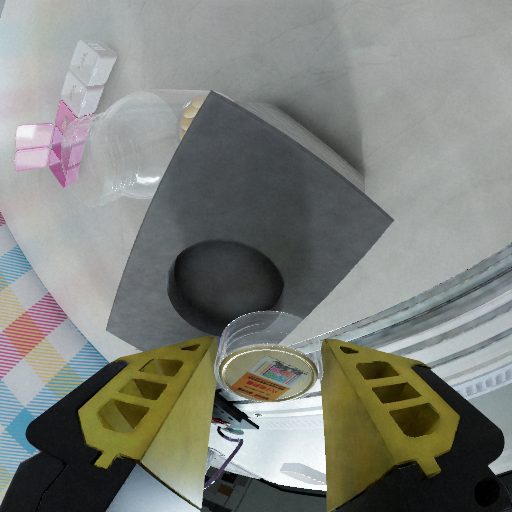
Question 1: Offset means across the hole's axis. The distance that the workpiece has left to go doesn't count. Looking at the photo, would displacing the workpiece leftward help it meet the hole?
Yes

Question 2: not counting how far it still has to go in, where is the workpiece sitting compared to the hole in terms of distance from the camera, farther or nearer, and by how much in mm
farther, 21.5 mm

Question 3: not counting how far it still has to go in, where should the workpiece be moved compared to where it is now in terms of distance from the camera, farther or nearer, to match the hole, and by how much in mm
nearer, 21.5 mm

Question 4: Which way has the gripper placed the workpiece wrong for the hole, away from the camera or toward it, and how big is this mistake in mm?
Away from the camera, 21.5 mm.

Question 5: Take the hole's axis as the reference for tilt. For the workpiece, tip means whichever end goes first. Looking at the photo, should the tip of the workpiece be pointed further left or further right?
It should be pointed further left.
